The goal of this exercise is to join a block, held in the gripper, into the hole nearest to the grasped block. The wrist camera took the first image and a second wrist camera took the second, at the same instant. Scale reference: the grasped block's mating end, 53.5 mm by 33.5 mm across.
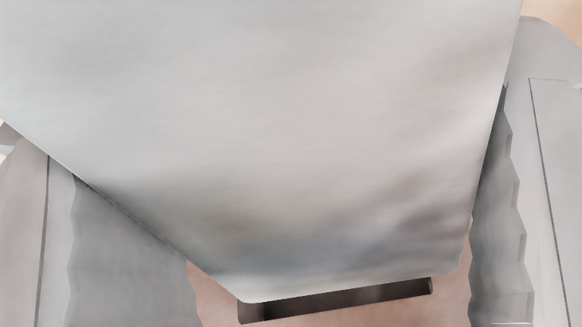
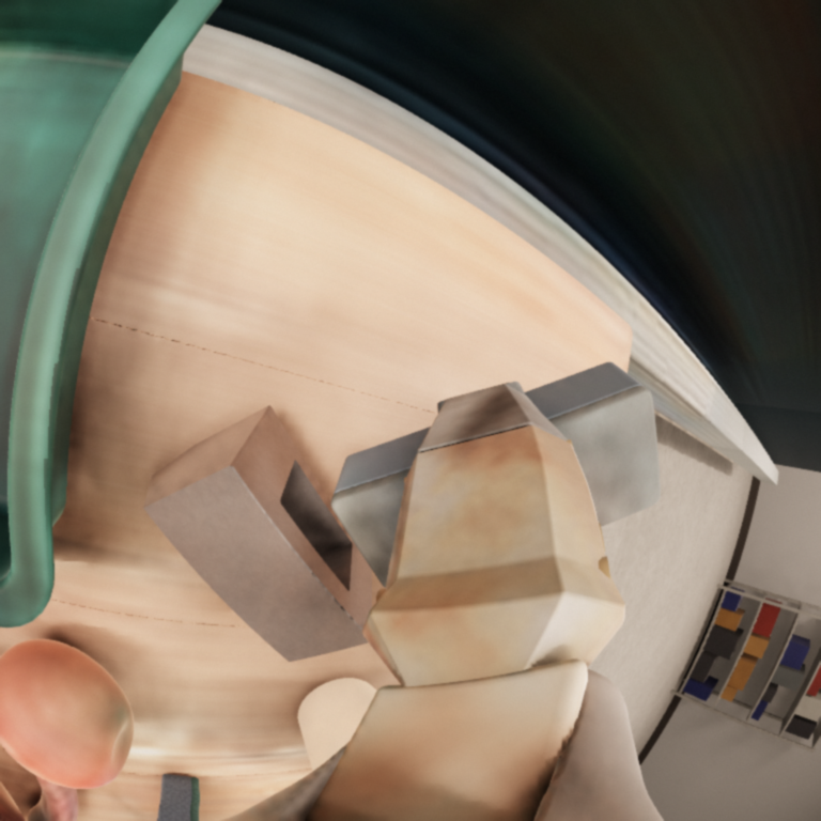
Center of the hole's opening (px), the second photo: (321,526)
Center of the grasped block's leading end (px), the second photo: (363,525)
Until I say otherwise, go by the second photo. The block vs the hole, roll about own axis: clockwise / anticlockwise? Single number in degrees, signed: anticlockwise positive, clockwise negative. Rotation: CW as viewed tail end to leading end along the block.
0
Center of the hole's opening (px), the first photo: (326,251)
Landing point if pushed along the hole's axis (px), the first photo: (350,252)
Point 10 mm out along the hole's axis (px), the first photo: (319,237)
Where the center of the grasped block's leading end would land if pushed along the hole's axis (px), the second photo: (328,539)
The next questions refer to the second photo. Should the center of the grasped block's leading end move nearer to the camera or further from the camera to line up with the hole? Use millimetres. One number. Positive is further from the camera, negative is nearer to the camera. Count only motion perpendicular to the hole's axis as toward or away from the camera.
-2.3
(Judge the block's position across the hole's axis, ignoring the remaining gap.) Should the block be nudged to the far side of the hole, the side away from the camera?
No
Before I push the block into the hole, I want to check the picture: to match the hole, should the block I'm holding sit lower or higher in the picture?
higher
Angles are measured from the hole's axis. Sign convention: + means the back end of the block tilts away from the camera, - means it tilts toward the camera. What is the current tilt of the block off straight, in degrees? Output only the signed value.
-5
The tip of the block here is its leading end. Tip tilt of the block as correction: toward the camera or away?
As correction, the tip should be tilted 5° toward the camera.
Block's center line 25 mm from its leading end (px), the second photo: (417,510)
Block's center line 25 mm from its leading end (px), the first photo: (326,189)
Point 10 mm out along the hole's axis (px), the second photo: (340,518)
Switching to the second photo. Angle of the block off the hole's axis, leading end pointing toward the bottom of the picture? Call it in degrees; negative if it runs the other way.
-5
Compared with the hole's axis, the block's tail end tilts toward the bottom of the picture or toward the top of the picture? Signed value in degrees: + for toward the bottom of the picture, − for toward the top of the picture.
+5
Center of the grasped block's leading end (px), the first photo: (339,226)
